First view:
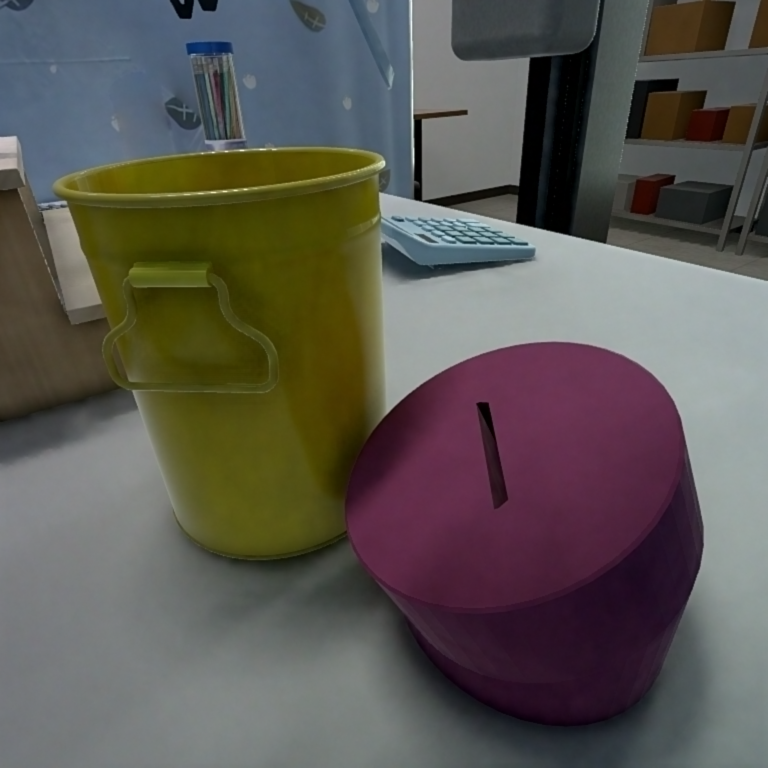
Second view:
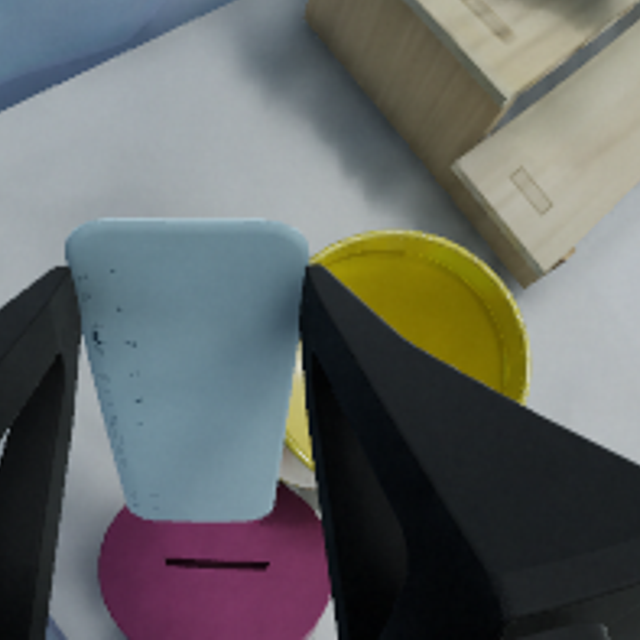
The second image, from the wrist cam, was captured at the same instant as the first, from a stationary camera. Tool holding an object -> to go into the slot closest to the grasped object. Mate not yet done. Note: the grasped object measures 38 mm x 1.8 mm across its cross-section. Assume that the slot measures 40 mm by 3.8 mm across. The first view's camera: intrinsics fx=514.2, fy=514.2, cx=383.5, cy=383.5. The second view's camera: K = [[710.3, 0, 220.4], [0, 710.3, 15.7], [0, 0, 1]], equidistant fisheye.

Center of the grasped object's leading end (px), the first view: (392, 81)
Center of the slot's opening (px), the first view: (490, 448)
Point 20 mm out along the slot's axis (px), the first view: (463, 394)
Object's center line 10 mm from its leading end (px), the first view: (364, 16)
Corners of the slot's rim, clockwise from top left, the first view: (476, 403), (488, 399), (509, 505), (494, 509)
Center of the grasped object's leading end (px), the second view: (200, 520)
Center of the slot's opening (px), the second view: (216, 564)
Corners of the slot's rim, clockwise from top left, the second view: (163, 557), (269, 561), (268, 570), (162, 565)
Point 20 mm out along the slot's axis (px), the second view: (214, 549)
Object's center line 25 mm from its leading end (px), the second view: (198, 486)
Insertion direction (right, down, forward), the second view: [0.02, 0.88, 0.48]
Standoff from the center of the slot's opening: 88 mm
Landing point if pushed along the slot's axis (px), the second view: (210, 596)
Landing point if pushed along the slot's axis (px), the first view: (542, 435)

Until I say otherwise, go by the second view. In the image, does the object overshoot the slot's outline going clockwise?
No.

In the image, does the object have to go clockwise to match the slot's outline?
Yes.

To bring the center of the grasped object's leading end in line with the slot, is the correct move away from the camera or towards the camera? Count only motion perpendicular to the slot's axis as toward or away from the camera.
Away

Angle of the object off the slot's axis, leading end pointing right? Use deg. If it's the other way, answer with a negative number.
-1

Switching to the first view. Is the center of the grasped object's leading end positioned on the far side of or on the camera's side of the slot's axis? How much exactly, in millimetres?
3 mm to the camera's side
